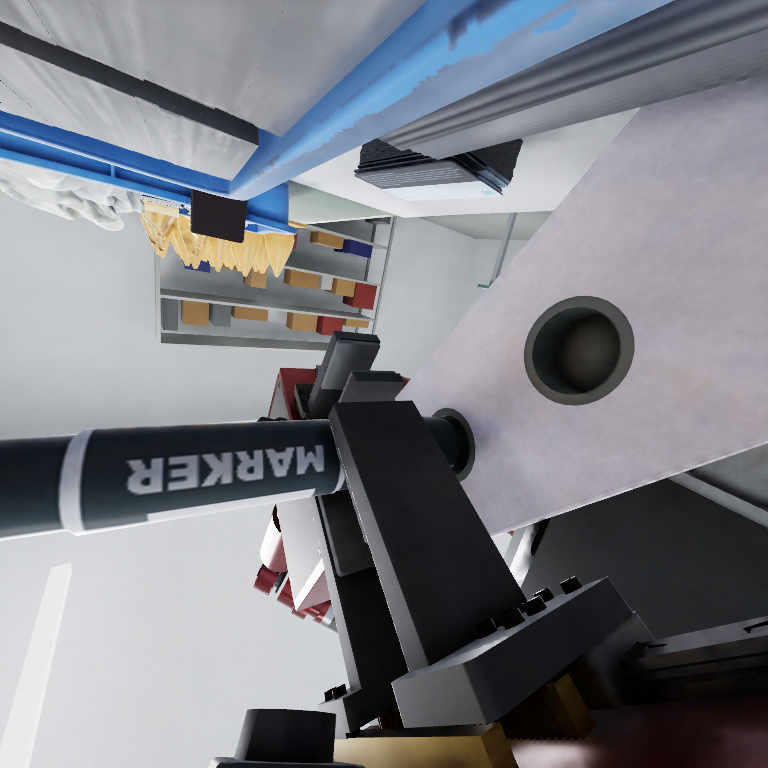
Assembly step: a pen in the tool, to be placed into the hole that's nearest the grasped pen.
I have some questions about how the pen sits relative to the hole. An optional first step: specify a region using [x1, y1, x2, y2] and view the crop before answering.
[270, 250, 550, 530]
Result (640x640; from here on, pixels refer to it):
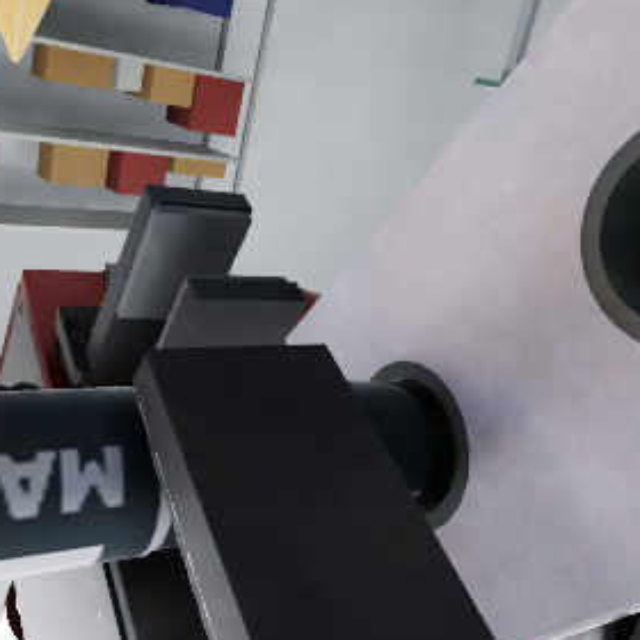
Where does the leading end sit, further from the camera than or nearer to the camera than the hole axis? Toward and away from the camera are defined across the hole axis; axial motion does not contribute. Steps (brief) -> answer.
Leading end at (389, 444), hole at (406, 445)
Gap along the axis ≈ 2.2 mm
Pushed straight in, it lands at (398, 443)
Its miss has a component of 7.5 px further from the camera
Scale that way ≈ 3.77 px/mm
Offset = 7.5 / 3.77 = 2.0 mm
So: Further
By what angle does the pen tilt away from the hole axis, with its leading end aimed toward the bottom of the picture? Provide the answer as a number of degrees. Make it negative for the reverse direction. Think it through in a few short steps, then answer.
Leading end at (389, 444)
50 mm back along its center line: (114, 472)
If it were straight, that would be at (112, 470)
The difference has a component of 1.4 px toward the bottom of the picture
At about 7.29 px/mm, that's 1.4 / 7.29 = 0.2 mm
Its back end leans asin(0.2 / 50) = 0° that way
So: 0
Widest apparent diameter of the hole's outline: 139 px
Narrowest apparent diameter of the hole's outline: 90 px
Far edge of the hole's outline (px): (364, 449)
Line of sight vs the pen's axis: 50 degrees
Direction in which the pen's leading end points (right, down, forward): [0.86, 0.02, 0.52]
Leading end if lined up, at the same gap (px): (396, 446)
